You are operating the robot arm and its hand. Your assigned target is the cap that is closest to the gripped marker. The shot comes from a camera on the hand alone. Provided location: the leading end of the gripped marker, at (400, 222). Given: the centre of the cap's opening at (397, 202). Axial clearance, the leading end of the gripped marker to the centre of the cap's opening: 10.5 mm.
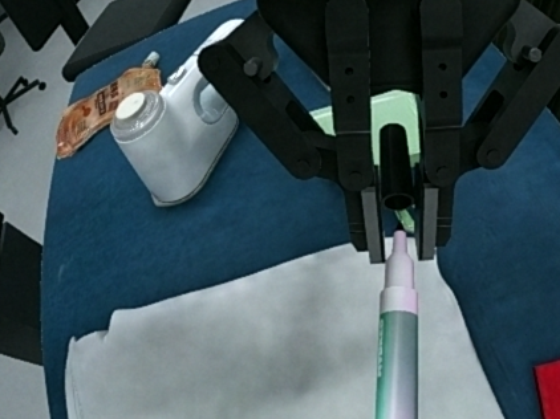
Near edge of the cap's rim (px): (397, 195)
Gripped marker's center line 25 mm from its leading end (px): (399, 273)
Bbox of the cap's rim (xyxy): [384, 195, 411, 209]
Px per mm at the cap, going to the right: 2.2
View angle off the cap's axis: 58.6 deg
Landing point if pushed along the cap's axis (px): (398, 202)
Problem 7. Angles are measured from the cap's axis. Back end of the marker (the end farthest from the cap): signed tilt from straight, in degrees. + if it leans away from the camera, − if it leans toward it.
-6.8°
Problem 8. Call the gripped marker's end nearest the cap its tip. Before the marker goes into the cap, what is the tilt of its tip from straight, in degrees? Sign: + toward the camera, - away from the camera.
-6.8°
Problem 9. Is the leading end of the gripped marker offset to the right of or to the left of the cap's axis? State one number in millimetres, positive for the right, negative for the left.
0.3
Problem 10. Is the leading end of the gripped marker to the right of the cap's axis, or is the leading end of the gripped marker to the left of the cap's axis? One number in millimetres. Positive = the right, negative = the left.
0.3
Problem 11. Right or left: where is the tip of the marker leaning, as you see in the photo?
right
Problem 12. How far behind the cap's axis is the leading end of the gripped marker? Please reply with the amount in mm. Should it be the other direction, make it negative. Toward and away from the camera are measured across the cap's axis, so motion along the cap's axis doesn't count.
-0.3
